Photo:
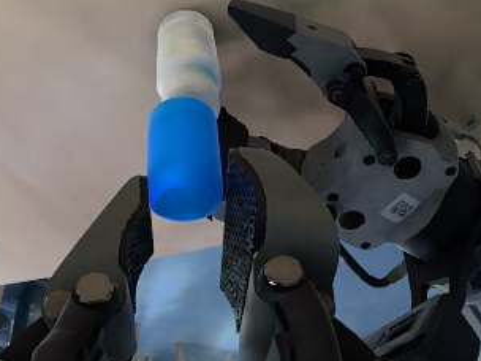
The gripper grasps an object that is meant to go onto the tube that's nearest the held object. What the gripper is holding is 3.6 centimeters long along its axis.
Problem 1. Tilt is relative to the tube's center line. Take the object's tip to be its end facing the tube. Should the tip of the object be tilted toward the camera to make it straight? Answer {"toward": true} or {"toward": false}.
{"toward": false}
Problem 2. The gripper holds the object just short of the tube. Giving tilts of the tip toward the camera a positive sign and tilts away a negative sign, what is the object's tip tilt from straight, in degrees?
+3°
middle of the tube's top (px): (191, 111)
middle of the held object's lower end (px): (182, 122)
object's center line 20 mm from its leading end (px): (183, 164)
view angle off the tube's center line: 40°
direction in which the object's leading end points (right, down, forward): [-0.04, -0.80, 0.60]
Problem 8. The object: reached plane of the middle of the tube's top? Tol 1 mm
no
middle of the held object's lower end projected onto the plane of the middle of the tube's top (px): (181, 113)
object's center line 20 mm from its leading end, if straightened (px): (184, 162)
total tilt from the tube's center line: 3°
